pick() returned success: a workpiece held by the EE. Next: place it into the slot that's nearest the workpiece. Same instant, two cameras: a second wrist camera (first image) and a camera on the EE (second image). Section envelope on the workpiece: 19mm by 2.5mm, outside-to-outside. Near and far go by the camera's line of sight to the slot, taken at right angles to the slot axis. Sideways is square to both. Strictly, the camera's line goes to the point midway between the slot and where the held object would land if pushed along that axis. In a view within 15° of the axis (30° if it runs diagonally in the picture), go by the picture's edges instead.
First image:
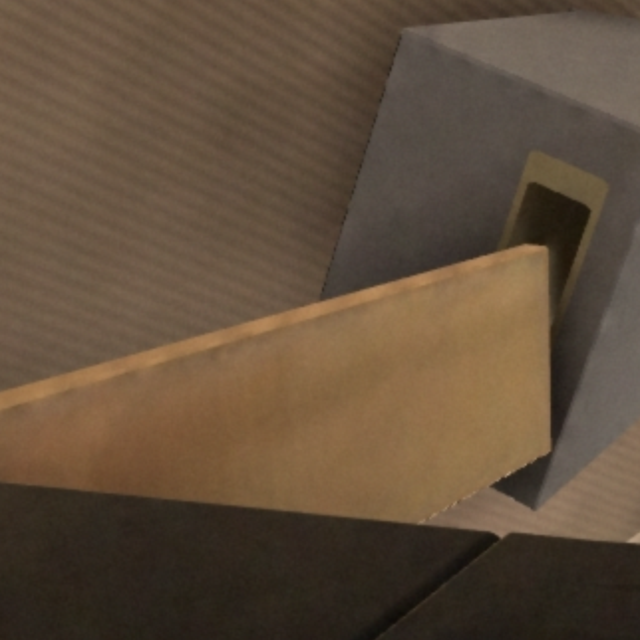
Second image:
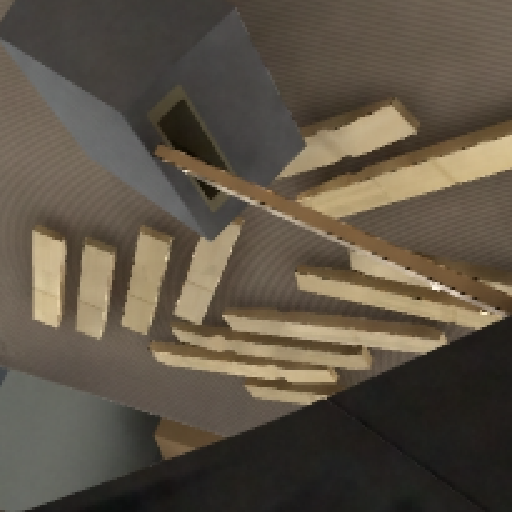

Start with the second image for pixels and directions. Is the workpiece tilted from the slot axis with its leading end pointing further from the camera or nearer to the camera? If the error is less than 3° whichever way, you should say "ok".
ok
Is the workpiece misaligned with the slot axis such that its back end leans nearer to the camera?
No
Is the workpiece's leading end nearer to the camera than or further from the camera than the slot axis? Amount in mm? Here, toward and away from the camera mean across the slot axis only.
2.9 mm nearer
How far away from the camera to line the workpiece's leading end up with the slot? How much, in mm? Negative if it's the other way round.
2.9
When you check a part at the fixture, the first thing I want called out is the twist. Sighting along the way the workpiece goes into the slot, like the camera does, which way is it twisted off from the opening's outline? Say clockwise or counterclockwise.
counterclockwise
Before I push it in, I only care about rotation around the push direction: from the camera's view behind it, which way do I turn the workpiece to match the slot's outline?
Clockwise
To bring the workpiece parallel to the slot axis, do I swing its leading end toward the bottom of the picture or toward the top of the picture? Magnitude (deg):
6° up
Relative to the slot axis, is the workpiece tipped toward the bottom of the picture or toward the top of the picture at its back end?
Up
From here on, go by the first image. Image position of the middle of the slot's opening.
(522, 305)
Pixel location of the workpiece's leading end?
(537, 348)
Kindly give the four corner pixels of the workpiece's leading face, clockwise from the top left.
(523, 243), (548, 245), (551, 453), (526, 449)
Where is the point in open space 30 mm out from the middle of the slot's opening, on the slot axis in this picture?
(364, 392)
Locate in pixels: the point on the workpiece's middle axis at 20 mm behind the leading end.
(416, 398)
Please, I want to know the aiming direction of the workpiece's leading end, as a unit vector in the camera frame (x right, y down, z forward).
[0.53, -0.04, 0.84]
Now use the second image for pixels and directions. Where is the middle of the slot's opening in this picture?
(197, 151)
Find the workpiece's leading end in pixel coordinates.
(189, 166)
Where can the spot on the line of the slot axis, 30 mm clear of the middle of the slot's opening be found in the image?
(303, 217)
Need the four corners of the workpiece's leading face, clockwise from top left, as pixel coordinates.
(158, 142), (224, 177), (218, 189), (152, 155)
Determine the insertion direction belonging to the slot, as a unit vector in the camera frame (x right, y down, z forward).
[-0.66, -0.40, 0.64]
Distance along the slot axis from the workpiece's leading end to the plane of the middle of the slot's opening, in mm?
3.5 mm
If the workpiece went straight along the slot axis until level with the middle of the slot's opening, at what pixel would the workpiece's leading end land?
(178, 159)
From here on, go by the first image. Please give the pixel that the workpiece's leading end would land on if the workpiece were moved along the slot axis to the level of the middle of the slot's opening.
(551, 339)
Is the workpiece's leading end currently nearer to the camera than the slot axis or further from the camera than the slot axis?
Nearer
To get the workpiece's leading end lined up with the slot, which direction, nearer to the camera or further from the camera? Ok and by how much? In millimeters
0.9 mm further
